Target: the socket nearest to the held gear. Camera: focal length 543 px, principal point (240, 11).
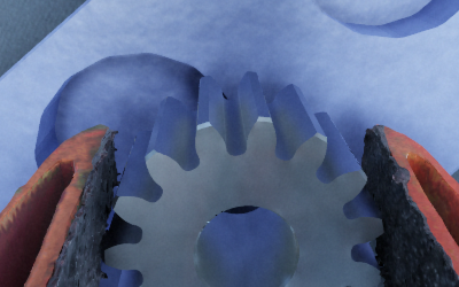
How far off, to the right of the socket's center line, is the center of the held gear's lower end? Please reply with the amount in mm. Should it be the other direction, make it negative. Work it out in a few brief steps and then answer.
Leading end at (238, 176), socket at (140, 153)
Gap along the axis ≈ 11.9 mm
Pushed straight in, it lands at (235, 151)
Its miss has a component of 94.4 px right
Scale that way ≈ 4.68 px/mm
Offset = 94.4 / 4.68 = 20.2 mm
Answer: 20.2
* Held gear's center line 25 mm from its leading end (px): (246, 253)
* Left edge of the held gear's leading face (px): (127, 168)
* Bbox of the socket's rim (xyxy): [36, 53, 242, 247]
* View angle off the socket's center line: 24°
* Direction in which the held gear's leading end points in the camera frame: [-0.05, -0.16, 0.99]
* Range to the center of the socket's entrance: 12.1 cm
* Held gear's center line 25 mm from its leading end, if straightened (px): (246, 252)
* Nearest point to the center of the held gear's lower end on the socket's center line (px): (132, 178)
